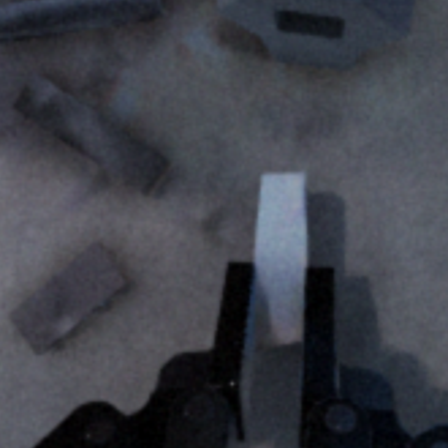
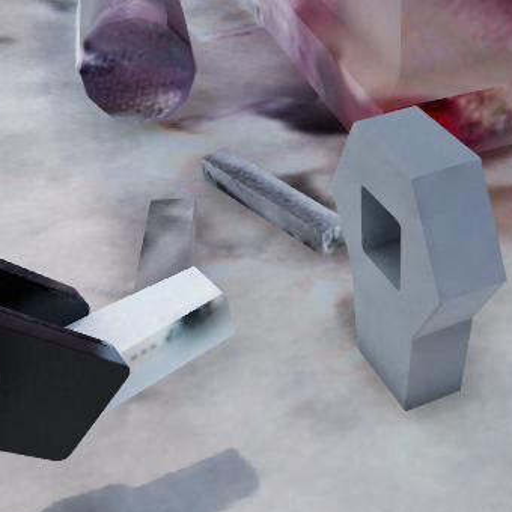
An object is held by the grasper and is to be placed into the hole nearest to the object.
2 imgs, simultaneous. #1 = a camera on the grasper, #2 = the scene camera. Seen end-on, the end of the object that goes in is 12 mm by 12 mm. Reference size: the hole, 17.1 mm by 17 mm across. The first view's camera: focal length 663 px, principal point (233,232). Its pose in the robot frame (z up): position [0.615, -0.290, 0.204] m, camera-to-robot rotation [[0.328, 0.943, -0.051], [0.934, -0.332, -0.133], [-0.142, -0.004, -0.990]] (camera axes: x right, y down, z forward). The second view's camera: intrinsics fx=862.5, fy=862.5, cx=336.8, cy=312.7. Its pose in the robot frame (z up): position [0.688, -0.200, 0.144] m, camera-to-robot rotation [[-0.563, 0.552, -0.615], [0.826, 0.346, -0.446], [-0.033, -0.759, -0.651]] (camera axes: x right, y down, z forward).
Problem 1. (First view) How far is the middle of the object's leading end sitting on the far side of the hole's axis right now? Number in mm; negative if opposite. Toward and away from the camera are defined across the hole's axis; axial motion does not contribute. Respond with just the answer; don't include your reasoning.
+1.9

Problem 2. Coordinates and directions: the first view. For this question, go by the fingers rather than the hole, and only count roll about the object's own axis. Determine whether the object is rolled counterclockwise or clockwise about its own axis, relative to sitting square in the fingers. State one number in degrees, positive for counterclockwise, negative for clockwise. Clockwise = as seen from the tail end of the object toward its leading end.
-1

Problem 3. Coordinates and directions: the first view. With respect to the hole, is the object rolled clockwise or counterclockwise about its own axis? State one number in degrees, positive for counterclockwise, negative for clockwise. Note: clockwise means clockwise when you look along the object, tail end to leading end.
-3

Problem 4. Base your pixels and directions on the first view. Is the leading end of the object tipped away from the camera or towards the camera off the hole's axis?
towards

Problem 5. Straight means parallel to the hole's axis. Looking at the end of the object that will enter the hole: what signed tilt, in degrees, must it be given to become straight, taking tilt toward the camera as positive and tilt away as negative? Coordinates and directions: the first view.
-6°

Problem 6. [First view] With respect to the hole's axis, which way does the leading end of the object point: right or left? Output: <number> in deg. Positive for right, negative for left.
-8

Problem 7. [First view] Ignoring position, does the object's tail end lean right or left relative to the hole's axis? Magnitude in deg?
right, 8 degrees
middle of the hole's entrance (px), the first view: (309,24)
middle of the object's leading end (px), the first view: (284,171)
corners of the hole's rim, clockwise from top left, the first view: (272,8), (344,18), (343,39), (277,30)
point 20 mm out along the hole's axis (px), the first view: (294,106)
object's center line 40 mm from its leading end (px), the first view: (278,328)
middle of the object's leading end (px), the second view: (217,298)
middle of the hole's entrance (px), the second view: (380,237)
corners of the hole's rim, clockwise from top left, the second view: (360,182), (401,224), (400,293), (361,249)
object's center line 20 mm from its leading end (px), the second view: (124,348)
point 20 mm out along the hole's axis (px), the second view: (291,266)
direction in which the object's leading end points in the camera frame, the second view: [0.82, -0.47, 0.33]
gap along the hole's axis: 35.9 mm
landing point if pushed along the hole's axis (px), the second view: (380,245)
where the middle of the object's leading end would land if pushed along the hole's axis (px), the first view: (309,27)

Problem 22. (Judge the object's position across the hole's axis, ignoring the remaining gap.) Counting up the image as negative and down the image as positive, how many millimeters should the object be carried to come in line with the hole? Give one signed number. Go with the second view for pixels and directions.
-1.6 mm

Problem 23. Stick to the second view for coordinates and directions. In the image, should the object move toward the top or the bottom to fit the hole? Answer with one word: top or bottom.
top
